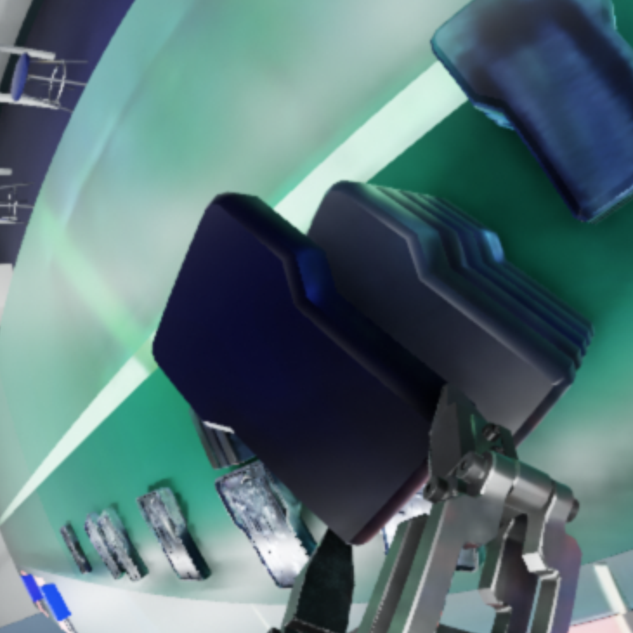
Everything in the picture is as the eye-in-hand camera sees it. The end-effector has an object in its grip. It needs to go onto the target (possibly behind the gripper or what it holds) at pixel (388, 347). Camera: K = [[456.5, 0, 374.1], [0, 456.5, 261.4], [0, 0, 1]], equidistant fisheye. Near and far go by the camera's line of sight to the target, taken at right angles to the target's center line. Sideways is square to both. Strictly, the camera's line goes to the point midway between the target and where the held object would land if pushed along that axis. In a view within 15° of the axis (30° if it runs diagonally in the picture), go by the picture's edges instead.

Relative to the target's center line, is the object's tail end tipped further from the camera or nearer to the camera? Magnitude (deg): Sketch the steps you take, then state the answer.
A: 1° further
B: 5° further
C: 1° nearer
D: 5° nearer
Leading end at (300, 368)
20 mm back along its center line: (271, 378)
If it were straight, that would be at (268, 378)
The difference has a component of 3.1 px nearer to the camera
At about 1.62 px/mm, that's 3.1 / 1.62 = 1.9 mm
Its tail end leans asin(1.9 / 20) = 5° that way, so its leading end points further from the camera
Final answer: D
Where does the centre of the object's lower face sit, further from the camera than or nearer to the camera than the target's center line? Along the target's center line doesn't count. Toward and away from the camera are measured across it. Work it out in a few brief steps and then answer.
Leading end at (300, 368), target at (388, 347)
Gap along the axis ≈ 26.1 mm
Pushed straight on, it lands at (335, 355)
Its miss has a component of 52.2 px further from the camera
Scale that way ≈ 1.74 px/mm
Offset = 52.2 / 1.74 = 30.0 mm
Final answer: Further
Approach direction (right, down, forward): [0.53, -0.04, 0.85]
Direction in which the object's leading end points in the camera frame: [0.45, -0.02, 0.89]
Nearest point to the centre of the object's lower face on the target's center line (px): (355, 360)
